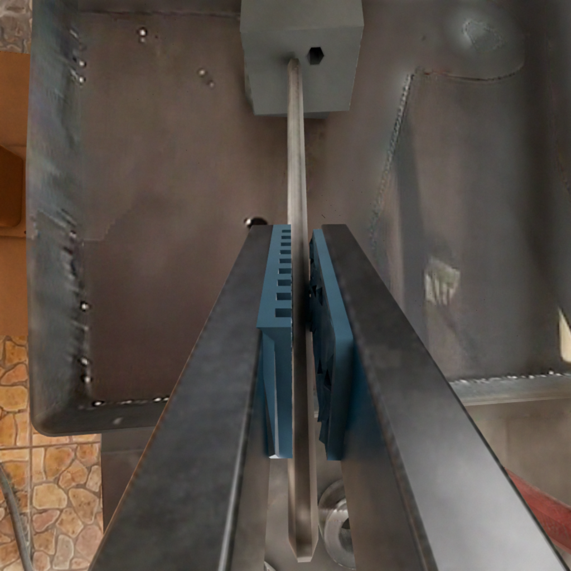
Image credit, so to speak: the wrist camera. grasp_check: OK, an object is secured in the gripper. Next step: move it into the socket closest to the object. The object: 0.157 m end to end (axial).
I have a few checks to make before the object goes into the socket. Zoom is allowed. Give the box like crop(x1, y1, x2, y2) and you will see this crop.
crop(240, 40, 340, 140)
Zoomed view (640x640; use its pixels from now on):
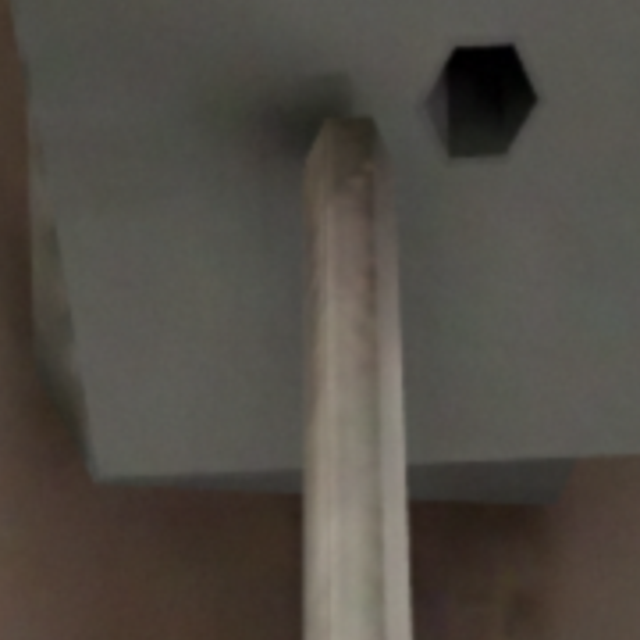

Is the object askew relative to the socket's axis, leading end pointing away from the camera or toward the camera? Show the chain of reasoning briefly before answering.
If it were straight, the object would be seen about 37° from end-on
It's seen about 28° from end-on
Its back end leans 37 - 28 = 9° toward the camera, so its leading end points away from the camera
Final answer: away

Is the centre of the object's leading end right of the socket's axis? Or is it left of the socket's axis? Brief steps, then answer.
Leading end at [348, 163], socket at [480, 102]
Gap along the axis ≈ 4.1 mm
Pushed straight in, it lands at [348, 115]
Its miss has a component of 133.0 px left
Scale that way ≈ 16.15 px/mm
Offset = 133.0 / 16.15 = 8.2 mm
Final answer: left
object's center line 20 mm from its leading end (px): [352, 366]
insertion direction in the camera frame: [0.00, -0.95, 0.30]
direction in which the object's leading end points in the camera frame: [0.00, -0.90, 0.45]
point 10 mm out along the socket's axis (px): [485, 224]
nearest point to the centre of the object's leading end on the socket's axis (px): [482, 151]
